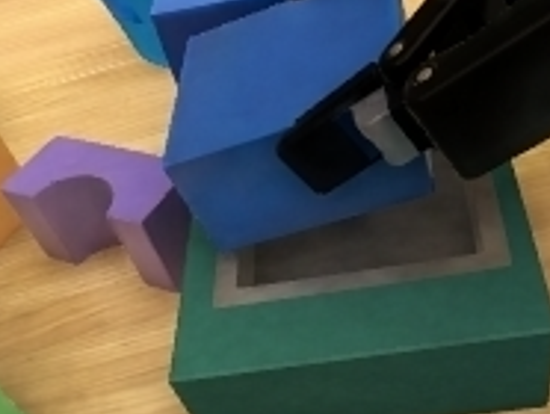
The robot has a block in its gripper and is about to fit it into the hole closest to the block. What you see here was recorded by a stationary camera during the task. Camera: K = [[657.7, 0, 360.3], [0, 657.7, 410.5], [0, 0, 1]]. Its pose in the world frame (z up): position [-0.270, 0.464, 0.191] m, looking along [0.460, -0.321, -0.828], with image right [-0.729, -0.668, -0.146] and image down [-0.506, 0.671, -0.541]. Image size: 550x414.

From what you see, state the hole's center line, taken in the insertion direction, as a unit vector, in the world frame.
[0.00, 0.00, -1.00]
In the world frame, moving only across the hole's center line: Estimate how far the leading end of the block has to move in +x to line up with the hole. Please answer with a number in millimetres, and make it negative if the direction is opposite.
-15.9
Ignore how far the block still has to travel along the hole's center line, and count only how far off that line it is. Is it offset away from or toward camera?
Away
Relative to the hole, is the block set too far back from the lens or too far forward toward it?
Too far back from the lens, 14.1 mm.
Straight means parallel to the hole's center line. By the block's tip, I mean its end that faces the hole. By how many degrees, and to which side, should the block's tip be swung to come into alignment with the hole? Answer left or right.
10 degrees, left
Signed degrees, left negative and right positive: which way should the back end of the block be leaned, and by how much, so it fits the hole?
+10°
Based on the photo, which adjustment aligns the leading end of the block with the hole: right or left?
right
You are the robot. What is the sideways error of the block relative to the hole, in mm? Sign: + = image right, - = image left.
-7.9 mm
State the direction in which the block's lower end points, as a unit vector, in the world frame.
[-0.11, -0.12, -0.99]
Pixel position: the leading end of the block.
x=323, y=156
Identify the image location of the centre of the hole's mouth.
x=352, y=191
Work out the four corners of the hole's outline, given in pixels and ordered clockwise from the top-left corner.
x=246, y=141, x=454, y=107, x=486, y=253, x=234, y=289
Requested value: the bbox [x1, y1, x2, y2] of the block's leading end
[219, 65, 436, 256]
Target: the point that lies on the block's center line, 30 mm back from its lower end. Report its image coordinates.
x=290, y=79
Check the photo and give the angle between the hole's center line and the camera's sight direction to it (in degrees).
52°
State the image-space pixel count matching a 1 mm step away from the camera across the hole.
1.8
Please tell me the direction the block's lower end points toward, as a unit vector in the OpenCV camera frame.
[0.31, 0.51, 0.80]
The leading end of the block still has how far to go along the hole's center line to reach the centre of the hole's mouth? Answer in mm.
6.6 mm
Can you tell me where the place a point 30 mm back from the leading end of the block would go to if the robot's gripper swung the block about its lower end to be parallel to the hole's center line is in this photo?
x=305, y=75
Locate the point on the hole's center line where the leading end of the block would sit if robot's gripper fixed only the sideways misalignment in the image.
x=349, y=175
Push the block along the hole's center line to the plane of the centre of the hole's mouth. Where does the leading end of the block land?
x=326, y=171
